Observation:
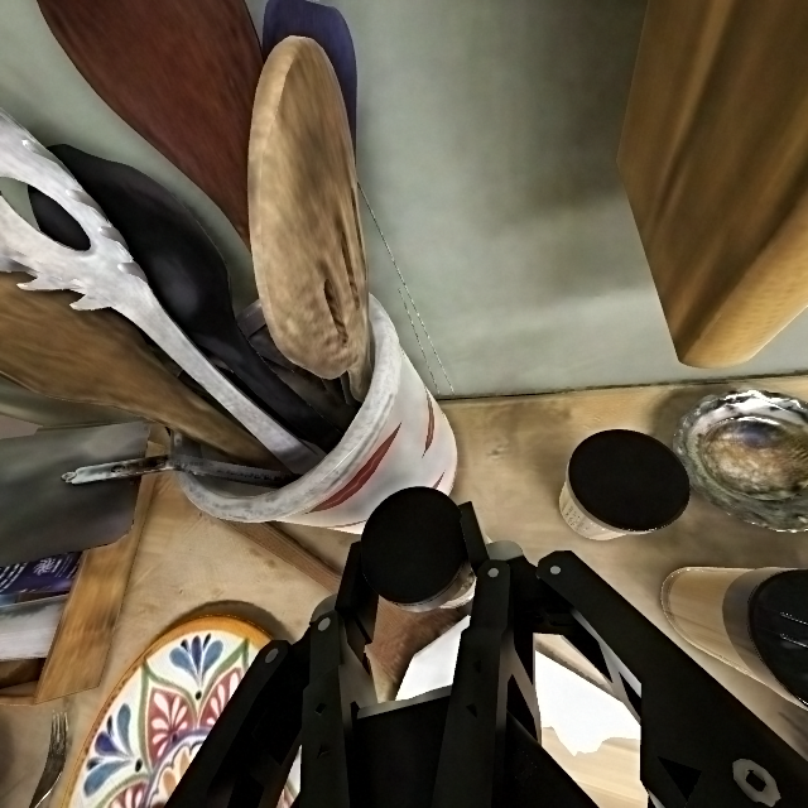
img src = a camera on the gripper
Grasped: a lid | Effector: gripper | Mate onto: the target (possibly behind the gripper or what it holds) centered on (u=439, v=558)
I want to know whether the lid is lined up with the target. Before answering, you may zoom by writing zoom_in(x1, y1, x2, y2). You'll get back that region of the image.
zoom_in(340, 430, 550, 640)
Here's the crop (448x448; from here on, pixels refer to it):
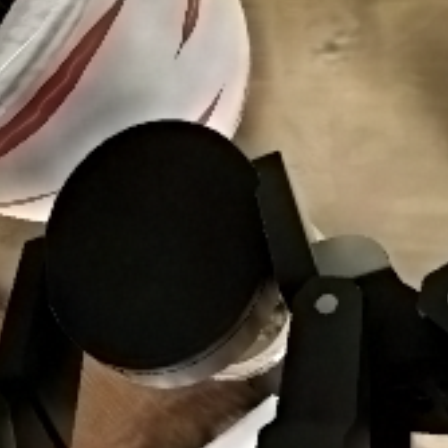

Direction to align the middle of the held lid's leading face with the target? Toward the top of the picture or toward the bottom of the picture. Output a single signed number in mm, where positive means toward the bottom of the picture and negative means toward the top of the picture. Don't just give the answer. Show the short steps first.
Leading end at [170, 251], target at [213, 273]
Gap along the axis ≈ 35.0 mm
Pushed straight on, it lands at [211, 255]
Its miss has a component of 18.1 px toward the top of the picture
Scale that way ≈ 4.24 px/mm
Offset = 18.1 / 4.24 = 4.3 mm
So: 4.3

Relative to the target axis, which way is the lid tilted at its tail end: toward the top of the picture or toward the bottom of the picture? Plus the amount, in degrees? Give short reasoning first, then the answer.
Leading end at [170, 251]
10 mm back along its center line: [154, 234]
If it were straight, that would be at [155, 250]
The difference has a component of 15.7 px toward the top of the picture
At about 5.24 px/mm, that's 15.7 / 5.24 = 3.0 mm
Its tail end leans asin(3.0 / 10) = 17° that way, so its leading end points toward the bottom of the picture
So: up, 17 deg

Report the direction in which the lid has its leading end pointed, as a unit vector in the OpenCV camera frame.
[0.37, 0.66, 0.66]
